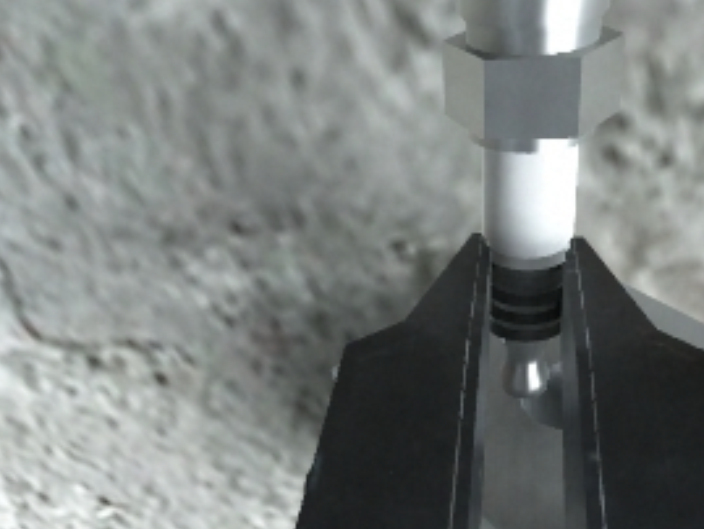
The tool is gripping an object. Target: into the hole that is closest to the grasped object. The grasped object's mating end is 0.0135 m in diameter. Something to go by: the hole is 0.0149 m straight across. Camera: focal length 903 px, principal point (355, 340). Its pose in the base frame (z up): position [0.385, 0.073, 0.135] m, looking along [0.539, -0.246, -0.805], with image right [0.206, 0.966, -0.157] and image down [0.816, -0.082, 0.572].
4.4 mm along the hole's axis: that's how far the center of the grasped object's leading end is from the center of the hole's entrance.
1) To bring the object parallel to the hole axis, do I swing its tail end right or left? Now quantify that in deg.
left, 7°
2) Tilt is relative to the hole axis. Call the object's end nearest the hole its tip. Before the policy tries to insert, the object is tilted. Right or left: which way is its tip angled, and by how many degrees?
Left, 7 degrees
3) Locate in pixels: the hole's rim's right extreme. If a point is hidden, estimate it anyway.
(636, 387)
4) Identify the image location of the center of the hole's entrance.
(577, 393)
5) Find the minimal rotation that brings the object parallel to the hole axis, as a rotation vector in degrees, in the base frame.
[0, 2, 7]
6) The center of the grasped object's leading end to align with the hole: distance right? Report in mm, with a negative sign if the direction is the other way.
6.7
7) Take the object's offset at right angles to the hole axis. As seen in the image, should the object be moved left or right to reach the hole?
Right
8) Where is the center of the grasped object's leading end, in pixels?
(523, 385)
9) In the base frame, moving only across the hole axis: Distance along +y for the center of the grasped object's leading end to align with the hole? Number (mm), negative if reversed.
6.5
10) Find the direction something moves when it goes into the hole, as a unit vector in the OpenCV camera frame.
[0.21, 0.82, 0.54]
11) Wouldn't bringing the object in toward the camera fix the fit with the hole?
No
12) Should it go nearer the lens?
No
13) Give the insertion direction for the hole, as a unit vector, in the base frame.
[1.00, 0.00, 0.00]
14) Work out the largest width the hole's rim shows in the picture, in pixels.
117 px
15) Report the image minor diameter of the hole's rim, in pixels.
70 px
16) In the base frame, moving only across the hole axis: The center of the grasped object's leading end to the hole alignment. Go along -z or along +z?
-z
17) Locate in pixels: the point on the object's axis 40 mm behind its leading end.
(531, 75)
